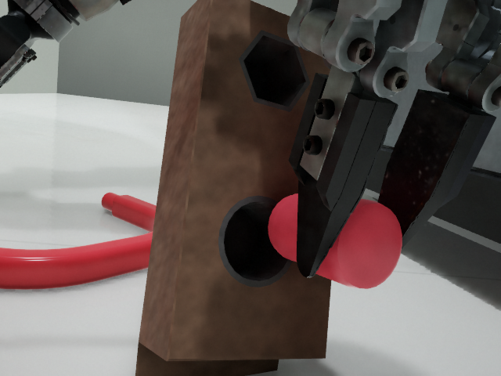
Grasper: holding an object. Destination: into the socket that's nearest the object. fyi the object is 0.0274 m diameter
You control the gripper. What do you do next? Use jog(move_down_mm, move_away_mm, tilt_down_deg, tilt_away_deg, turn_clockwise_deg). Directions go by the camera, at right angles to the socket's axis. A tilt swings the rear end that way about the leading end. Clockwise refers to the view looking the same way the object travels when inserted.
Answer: jog(5.8, -13.5, -9, 0, 0)

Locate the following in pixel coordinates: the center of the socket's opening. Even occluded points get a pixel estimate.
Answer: (259, 241)

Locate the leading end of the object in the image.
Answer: (294, 225)

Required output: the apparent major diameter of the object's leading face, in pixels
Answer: 63

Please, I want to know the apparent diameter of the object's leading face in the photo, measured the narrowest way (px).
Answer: 51

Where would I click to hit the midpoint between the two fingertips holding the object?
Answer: (338, 270)

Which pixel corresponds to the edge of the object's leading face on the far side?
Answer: (319, 226)

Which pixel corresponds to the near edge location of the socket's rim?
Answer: (223, 241)

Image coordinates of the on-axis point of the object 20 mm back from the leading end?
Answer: (328, 234)

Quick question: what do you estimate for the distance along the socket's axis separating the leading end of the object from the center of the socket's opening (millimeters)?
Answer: 3

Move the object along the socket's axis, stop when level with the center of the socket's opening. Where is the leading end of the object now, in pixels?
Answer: (289, 225)

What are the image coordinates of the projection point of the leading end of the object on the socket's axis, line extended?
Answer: (264, 241)

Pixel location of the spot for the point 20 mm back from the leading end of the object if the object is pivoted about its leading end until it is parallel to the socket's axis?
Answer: (329, 225)
